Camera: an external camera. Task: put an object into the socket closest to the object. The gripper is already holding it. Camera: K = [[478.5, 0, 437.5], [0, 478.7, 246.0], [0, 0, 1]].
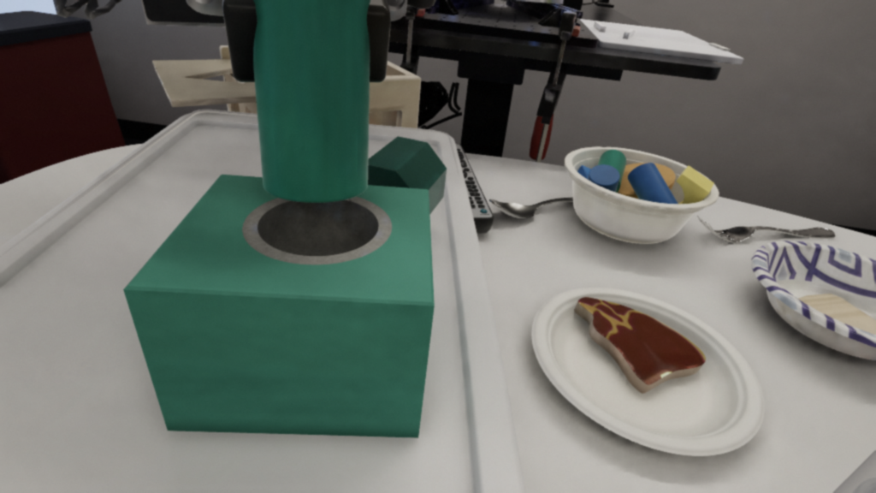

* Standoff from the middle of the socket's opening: 10.8 mm
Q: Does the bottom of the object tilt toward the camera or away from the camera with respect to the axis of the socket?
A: Toward
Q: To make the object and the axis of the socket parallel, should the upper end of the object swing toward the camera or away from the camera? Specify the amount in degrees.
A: Toward, 7.0 degrees
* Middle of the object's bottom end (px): [316, 185]
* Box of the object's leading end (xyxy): [263, 171, 367, 203]
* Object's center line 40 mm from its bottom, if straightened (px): [311, 37]
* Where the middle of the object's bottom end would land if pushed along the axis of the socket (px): [318, 218]
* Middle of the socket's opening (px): [319, 223]
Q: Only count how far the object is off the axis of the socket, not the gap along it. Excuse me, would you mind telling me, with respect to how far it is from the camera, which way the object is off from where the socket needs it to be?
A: Too far from the camera
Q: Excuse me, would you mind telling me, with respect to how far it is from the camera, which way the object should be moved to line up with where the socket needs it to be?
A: Nearer the camera
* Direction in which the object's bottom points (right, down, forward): [-0.08, 0.90, 0.42]
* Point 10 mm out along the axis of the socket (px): [318, 193]
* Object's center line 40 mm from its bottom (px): [311, 35]
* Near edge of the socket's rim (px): [321, 256]
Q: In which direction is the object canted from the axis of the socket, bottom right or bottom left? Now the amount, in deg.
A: Left, 0.3 degrees
